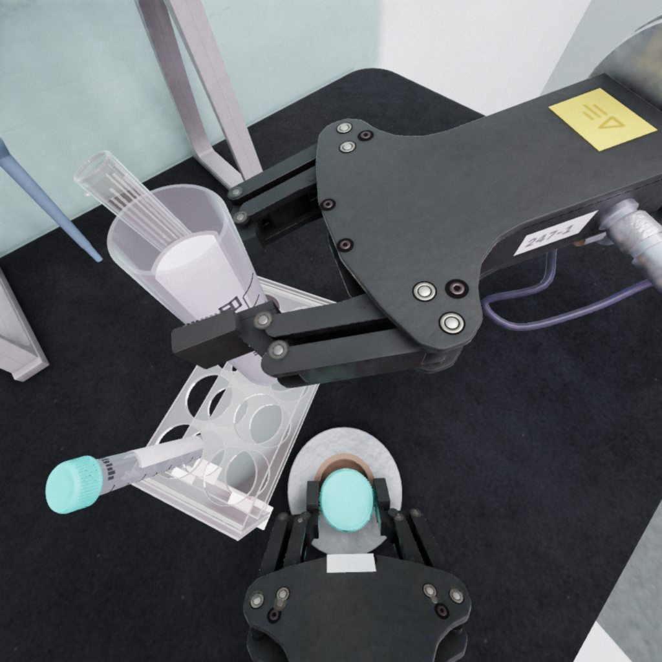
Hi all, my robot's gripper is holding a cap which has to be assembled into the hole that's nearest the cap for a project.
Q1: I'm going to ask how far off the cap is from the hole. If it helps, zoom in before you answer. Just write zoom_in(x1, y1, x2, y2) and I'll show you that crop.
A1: zoom_in(260, 430, 400, 570)
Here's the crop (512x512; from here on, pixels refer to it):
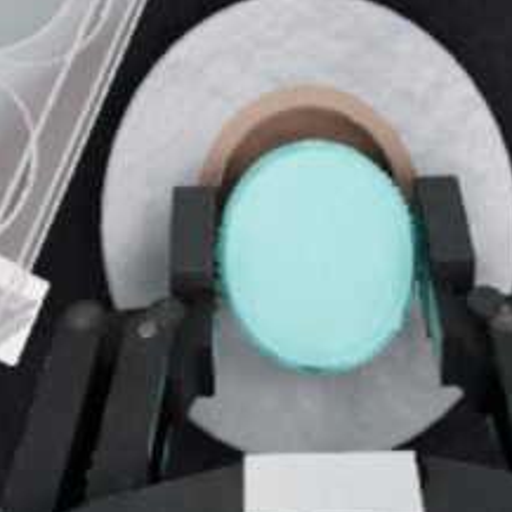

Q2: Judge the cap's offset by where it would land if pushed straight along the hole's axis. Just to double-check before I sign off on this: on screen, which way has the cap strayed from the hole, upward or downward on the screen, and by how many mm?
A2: Downward, 6 mm
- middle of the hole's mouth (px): (309, 208)
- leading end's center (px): (316, 248)
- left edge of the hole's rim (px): (215, 208)
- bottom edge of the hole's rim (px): (311, 318)
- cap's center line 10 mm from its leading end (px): (318, 252)
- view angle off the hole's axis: 4°
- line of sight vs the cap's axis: 4°
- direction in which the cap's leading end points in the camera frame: [0.01, 0.45, 0.89]

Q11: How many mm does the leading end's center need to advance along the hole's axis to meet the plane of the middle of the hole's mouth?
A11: Unclear when looking along the axis: probably 2 to 26 mm. A look from the side would settle it.
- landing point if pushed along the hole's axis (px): (314, 243)
